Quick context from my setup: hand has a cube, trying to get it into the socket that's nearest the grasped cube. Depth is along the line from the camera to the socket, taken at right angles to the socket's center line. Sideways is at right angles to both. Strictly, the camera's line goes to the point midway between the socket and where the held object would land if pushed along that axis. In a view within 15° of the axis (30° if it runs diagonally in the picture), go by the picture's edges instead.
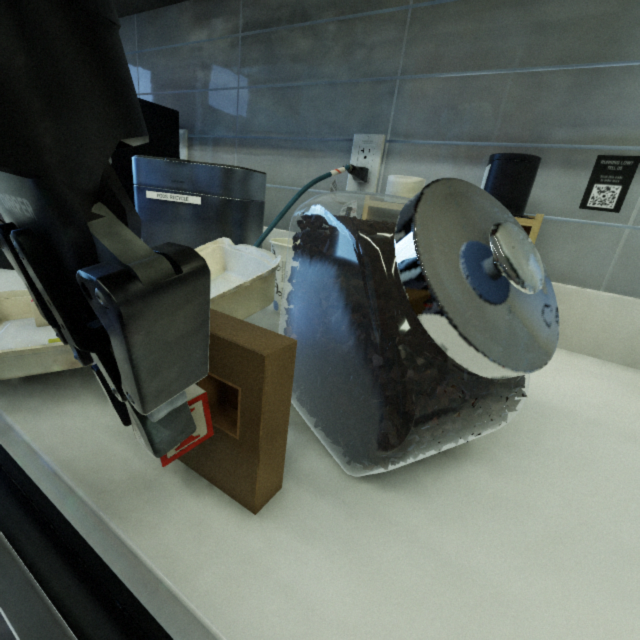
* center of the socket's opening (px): [218, 402]
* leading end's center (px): [195, 402]
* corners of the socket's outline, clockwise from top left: [199, 370], [238, 389], [236, 436], [199, 414]
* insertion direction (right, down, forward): [0.52, -0.22, 0.82]
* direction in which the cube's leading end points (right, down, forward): [0.64, -0.32, 0.70]
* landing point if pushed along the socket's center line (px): [210, 394]
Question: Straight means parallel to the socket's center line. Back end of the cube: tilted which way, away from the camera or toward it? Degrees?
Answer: Away from the camera, 11.0°
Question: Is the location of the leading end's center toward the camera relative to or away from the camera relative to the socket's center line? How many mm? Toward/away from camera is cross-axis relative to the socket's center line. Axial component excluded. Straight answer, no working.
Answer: 3.4 mm away
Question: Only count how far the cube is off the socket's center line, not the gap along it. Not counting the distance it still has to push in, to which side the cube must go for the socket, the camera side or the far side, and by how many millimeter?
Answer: To the camera side, 3.4 mm.
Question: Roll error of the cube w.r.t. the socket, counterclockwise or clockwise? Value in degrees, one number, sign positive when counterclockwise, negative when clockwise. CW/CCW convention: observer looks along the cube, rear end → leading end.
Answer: 2.4
